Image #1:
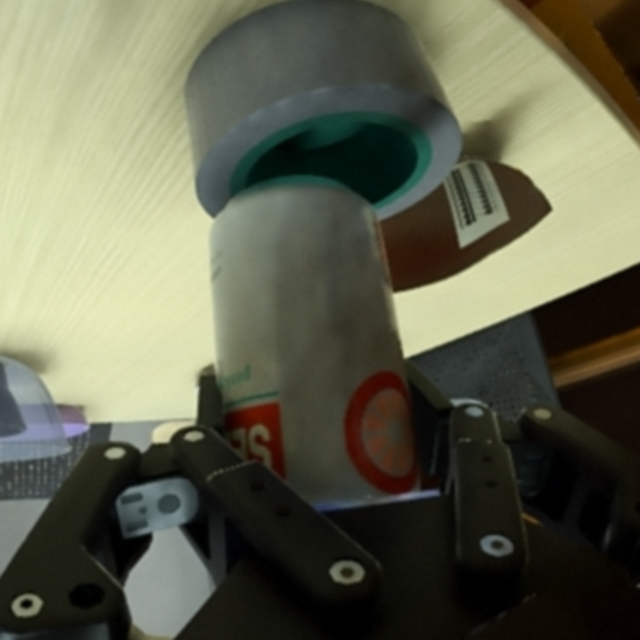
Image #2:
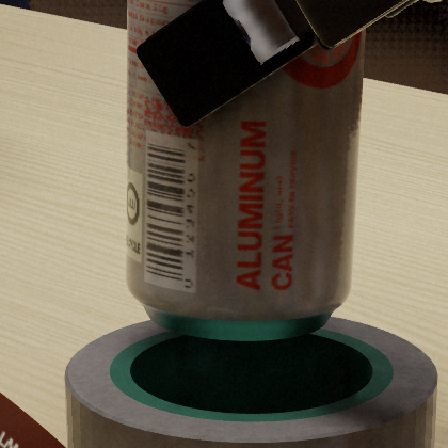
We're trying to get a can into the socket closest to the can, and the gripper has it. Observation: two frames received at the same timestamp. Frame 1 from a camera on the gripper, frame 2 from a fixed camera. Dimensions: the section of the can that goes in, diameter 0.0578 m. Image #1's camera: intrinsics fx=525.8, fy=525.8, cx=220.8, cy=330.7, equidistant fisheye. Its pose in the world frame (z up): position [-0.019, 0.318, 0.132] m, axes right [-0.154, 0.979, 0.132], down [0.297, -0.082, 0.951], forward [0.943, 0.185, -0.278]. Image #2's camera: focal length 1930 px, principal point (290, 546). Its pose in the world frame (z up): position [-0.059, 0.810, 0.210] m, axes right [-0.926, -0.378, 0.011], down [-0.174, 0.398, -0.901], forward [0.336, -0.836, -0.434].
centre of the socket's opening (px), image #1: (332, 177)
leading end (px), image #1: (290, 211)
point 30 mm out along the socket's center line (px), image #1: (353, 256)
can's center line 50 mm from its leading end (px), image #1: (308, 353)
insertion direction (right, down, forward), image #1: [-0.13, -0.95, 0.28]
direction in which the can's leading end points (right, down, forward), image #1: [-0.06, -0.95, 0.30]
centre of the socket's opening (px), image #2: (251, 368)
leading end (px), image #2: (237, 317)
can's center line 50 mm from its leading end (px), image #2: (244, 120)
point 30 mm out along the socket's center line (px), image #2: (252, 252)
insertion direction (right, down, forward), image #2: [-0.01, 0.90, 0.43]
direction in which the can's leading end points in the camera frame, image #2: [-0.04, 0.93, 0.38]
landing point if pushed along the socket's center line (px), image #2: (237, 345)
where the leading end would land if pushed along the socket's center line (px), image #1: (286, 192)
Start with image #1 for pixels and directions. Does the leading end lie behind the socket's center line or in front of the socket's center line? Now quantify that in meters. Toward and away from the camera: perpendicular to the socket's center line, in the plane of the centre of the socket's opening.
behind, 0.0033 m
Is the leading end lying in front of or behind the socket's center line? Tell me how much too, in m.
behind, 0.0033 m
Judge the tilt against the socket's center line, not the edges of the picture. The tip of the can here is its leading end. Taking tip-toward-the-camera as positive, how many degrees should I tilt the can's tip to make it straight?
2.0 degrees
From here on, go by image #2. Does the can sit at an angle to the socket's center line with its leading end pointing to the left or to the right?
left
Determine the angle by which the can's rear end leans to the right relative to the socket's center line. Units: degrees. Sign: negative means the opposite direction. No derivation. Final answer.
1.9
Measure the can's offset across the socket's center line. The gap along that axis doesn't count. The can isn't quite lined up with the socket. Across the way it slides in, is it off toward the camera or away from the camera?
away
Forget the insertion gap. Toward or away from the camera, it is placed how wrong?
Too far away from the camera
